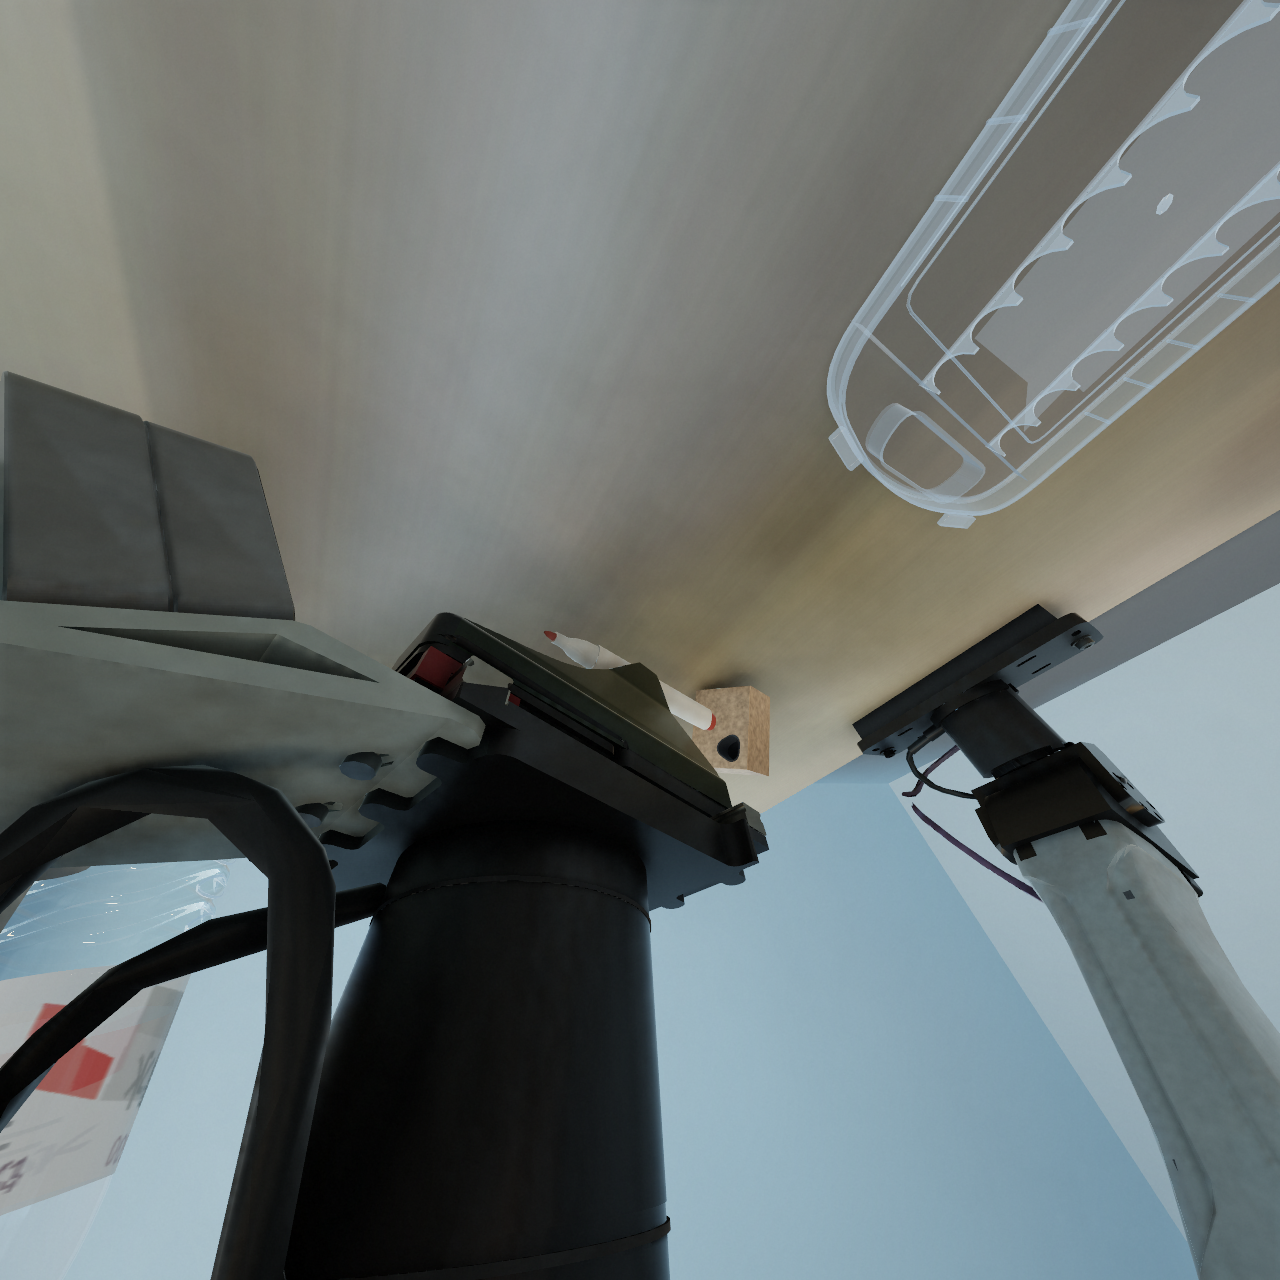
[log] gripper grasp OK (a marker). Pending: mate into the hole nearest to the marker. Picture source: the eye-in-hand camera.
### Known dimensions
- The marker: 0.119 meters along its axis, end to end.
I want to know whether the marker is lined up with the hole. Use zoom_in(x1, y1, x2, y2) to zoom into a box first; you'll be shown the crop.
zoom_in(620, 670, 770, 820)
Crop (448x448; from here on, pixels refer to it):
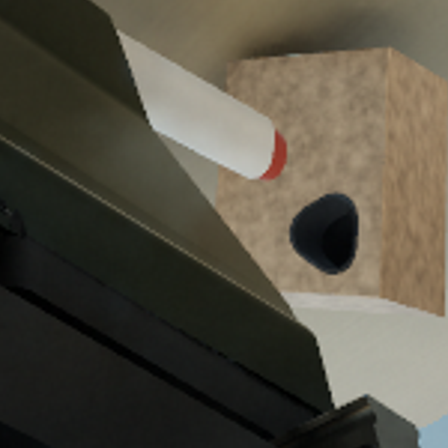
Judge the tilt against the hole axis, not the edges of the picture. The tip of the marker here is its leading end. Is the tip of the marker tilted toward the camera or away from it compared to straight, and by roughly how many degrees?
Toward the camera, 4.0°
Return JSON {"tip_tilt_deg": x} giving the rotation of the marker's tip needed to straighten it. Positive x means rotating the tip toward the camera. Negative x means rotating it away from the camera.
{"tip_tilt_deg": -4.0}
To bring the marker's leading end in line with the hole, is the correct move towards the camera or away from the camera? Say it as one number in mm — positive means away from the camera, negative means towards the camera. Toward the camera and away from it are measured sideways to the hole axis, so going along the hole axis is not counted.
0.9
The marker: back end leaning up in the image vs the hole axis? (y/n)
Yes
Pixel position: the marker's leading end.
(268, 157)
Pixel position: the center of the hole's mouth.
(326, 232)
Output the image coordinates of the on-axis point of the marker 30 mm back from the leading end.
(175, 105)
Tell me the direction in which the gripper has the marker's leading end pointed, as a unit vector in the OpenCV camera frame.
[0.67, 0.44, 0.59]
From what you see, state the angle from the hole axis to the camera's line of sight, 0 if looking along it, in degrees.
31.2°
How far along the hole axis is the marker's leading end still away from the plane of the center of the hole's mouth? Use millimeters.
30.3 mm
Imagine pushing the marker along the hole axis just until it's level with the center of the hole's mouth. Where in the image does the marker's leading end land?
(344, 188)
